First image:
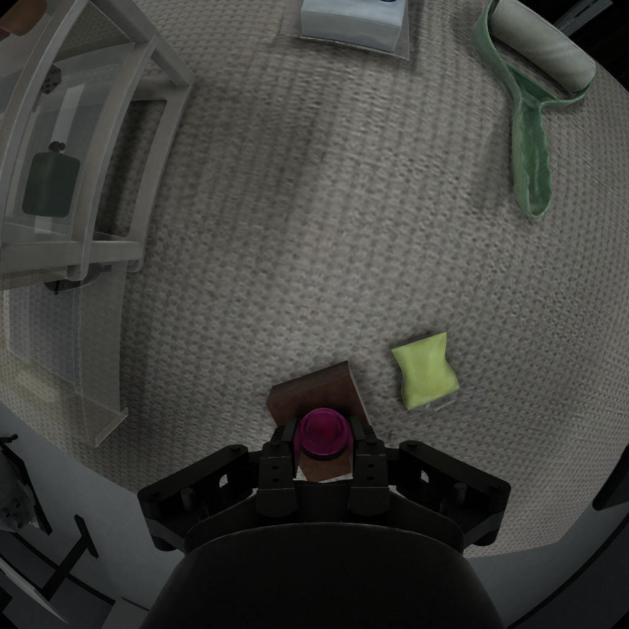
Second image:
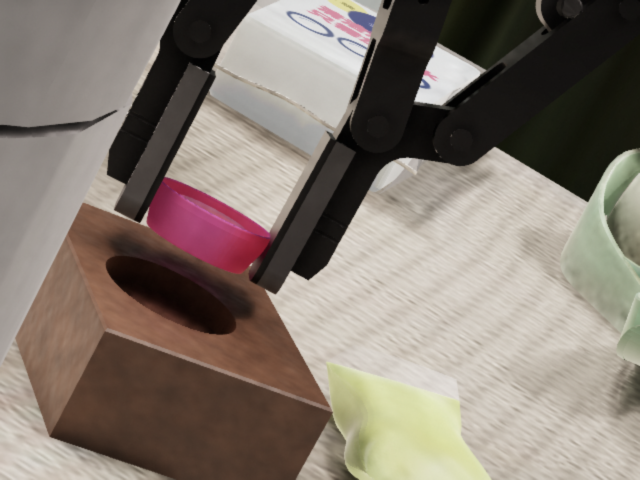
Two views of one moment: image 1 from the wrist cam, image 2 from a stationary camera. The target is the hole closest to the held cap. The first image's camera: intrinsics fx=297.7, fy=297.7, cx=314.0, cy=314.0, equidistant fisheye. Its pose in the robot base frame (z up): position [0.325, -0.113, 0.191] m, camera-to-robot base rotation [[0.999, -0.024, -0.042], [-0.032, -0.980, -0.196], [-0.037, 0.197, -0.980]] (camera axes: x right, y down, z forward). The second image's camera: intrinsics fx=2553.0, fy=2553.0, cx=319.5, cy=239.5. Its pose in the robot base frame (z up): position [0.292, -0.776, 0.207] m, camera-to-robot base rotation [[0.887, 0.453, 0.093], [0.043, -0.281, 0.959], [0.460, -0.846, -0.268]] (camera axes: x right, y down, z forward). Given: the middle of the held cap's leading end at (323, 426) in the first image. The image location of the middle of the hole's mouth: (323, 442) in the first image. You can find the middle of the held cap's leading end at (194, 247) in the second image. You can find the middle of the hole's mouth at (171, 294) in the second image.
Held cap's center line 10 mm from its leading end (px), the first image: (323, 433)
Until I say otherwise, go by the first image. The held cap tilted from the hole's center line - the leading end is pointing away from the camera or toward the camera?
Away
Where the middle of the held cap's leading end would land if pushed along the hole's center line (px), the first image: (323, 420)
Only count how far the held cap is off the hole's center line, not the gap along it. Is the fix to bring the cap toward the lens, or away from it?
Away from the lens, 17.8 mm.
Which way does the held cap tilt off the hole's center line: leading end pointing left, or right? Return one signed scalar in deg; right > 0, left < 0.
-1
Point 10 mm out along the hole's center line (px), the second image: (191, 257)
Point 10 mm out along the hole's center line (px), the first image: (323, 451)
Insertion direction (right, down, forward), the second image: [-0.46, 0.85, 0.27]
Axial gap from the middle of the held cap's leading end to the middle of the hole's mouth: 0.0068 m
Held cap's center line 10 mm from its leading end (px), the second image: (214, 209)
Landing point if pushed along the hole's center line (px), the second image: (180, 272)
